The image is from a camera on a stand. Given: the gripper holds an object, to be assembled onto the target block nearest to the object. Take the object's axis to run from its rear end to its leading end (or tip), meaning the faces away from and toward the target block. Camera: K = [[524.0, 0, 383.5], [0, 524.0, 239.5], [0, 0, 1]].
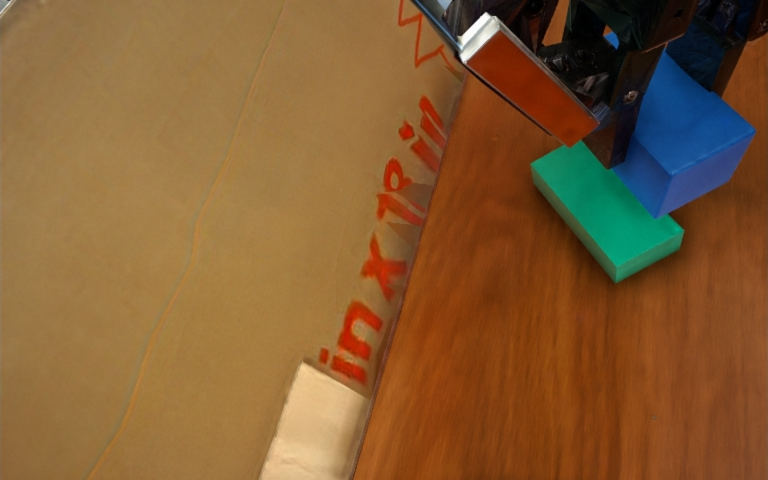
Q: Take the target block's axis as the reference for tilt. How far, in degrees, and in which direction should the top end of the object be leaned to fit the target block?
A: 4.0° to the left

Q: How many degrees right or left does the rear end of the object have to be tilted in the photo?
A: 4.0° left.

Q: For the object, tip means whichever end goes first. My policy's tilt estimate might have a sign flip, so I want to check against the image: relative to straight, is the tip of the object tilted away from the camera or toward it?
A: The tip is tilted away from the camera.

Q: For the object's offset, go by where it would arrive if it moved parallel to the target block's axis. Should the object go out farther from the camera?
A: No

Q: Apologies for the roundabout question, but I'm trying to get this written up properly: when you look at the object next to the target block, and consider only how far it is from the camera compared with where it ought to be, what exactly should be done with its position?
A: Move it closer to the camera

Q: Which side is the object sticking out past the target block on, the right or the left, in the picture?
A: right
